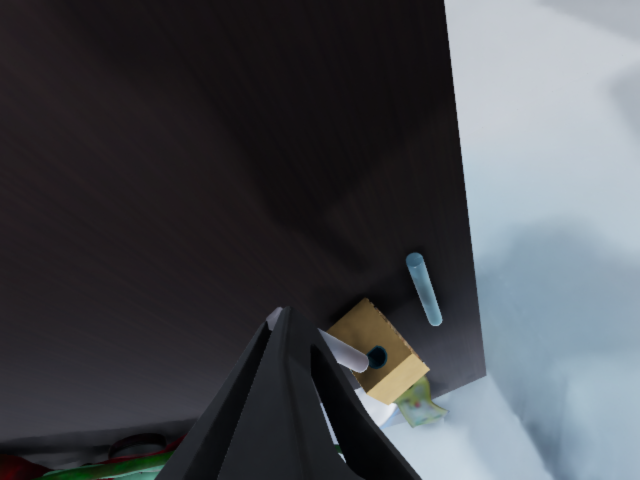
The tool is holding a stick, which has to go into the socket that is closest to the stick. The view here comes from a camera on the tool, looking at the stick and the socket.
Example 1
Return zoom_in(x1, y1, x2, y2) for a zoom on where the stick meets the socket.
zoom_in(310, 320, 410, 420)
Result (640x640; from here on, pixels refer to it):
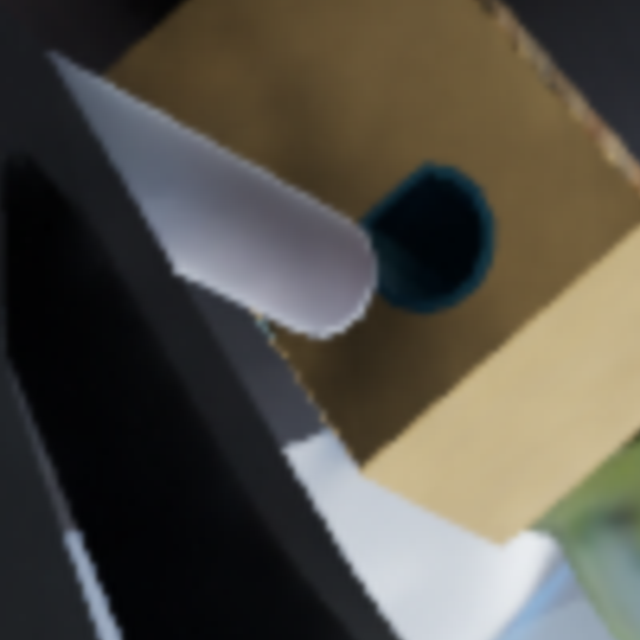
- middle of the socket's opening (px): [425, 236]
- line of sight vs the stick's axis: 32 degrees
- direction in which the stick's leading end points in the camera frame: [0.56, 0.48, 0.68]
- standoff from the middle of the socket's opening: 13.8 mm
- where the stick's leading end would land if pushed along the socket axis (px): [403, 327]
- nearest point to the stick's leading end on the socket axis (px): [349, 179]
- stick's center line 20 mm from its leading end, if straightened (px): [190, 186]
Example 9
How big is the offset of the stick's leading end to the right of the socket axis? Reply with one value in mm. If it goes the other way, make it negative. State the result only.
-2.2
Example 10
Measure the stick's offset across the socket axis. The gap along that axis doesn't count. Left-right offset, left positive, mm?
2.2 mm
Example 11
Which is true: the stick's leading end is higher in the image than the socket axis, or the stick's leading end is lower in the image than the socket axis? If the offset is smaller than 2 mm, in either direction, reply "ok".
lower
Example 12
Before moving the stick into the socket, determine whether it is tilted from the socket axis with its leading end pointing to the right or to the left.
right
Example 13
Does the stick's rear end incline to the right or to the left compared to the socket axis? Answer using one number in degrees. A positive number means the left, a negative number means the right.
6
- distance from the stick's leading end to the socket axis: 6.3 mm
